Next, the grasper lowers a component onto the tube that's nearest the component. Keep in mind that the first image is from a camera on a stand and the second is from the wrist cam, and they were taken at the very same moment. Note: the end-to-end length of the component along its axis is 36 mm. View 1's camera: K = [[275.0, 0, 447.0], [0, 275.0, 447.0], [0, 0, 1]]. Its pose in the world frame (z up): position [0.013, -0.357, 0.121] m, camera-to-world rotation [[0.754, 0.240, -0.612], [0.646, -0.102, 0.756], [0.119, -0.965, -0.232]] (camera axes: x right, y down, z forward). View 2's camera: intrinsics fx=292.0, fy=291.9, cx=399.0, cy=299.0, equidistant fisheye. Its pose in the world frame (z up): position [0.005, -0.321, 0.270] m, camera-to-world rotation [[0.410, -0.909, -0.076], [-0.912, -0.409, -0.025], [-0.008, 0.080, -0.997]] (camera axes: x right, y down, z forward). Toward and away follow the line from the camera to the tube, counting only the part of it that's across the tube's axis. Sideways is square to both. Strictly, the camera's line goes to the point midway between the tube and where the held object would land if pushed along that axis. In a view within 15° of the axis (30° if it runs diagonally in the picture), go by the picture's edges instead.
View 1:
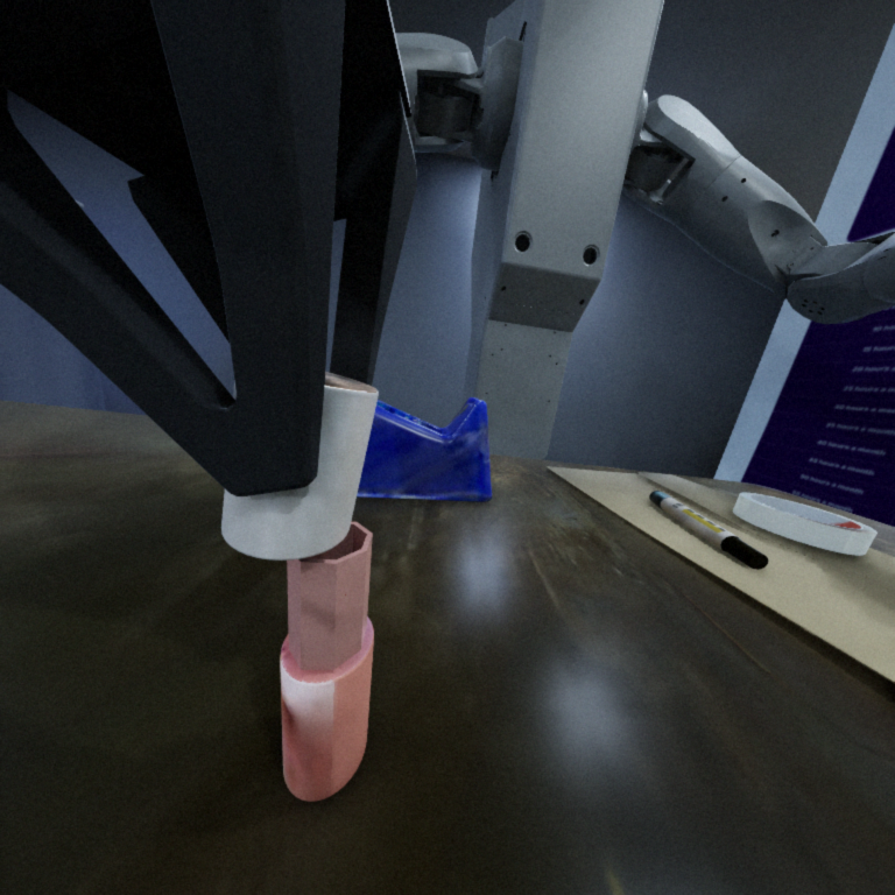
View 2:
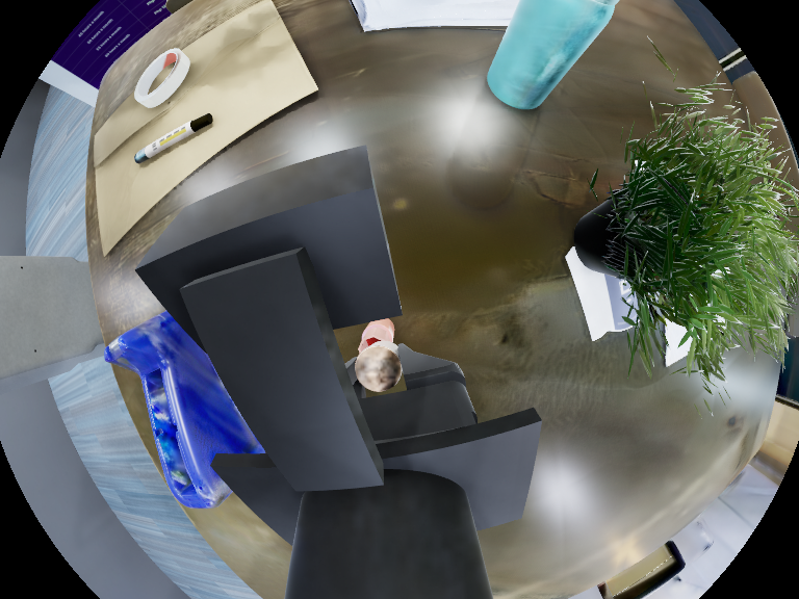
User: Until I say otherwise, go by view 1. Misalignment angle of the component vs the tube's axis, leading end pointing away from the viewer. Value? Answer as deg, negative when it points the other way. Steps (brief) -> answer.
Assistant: If it were straight, the component would be seen about 61° from end-on
It's seen about 57° from end-on
Its rear end leans 61 - 57 = 4° toward the viewer, so its leading end points away from the viewer
=> 4

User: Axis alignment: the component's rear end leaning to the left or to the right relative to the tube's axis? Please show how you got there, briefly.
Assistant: Leading end at (292, 524)
10 mm back along its center line: (298, 486)
If it were straight, that would be at (291, 485)
The difference has a component of 6.8 px to the right
At about 5.02 px/mm, that's 6.8 / 5.02 = 1.4 mm
Its rear end leans asin(1.4 / 10) = 8° that way, so its leading end points to the left
=> right

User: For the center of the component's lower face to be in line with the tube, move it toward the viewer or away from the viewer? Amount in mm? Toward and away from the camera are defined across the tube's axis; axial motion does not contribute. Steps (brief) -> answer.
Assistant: View 1: leading end at (292, 524), tube at (332, 539)
View 2: leading end at (384, 360), tube at (373, 349)
Let g be the gap along the axis, d the offset away from view 1's camera, and s the offset to the right in view 1
s ≈ -9.2 mm
In view 1 it looks 4.2 mm out along the axis: 0.85 g + 0.53 d + 0.03 s = 4.2
In view 2 it looks 3.7 mm out along the axis: 0.27 g + 0.86 d - 0.44 s = 3.7
Solving: g = 6.9 mm, d = -2.6 mm
=> 2.6 mm away

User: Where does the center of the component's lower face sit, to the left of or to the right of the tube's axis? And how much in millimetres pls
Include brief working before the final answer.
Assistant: Leading end at (292, 524), tube at (332, 539)
Gap along the axis ≈ 6.9 mm
Pushed straight on, it lands at (292, 550)
Its miss has a component of 40.5 px to the left
Scale that way ≈ 4.43 px/mm
Offset = 40.5 / 4.43 = 9.1 mm
=> 9.1 mm left
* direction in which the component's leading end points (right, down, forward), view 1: [-0.27, 0.93, 0.23]
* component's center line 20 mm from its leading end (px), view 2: (381, 364)
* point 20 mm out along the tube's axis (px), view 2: (370, 357)
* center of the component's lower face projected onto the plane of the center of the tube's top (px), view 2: (384, 357)

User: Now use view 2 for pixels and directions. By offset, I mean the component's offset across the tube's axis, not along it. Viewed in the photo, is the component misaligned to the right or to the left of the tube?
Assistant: Right

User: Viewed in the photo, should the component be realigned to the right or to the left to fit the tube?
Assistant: Left
